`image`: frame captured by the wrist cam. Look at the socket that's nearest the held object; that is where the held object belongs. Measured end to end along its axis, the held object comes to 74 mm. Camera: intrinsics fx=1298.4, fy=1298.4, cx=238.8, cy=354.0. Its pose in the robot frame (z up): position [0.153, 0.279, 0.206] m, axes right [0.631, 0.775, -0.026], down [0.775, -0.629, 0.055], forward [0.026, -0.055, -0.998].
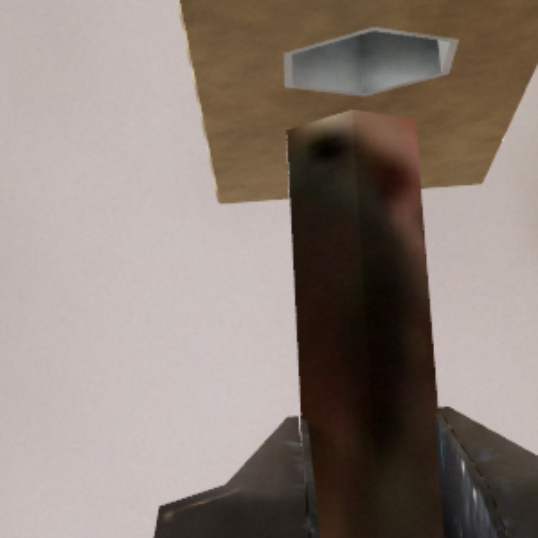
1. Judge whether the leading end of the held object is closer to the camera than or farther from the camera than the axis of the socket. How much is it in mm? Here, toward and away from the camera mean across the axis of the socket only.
0.2 mm farther
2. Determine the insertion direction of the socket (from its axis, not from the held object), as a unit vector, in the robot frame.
[-0.80, 0.56, -0.23]
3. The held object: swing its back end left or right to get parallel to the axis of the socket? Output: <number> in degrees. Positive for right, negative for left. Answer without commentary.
-1
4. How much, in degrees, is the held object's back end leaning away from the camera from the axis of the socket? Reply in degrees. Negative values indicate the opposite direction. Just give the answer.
-5
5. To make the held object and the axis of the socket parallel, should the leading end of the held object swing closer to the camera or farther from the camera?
closer
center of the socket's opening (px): (368, 64)
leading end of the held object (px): (349, 138)
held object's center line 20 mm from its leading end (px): (367, 318)
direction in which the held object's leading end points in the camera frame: [-0.07, -0.96, 0.26]
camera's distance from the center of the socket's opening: 14.3 cm
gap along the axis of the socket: 8.0 mm
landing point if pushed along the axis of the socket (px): (343, 67)
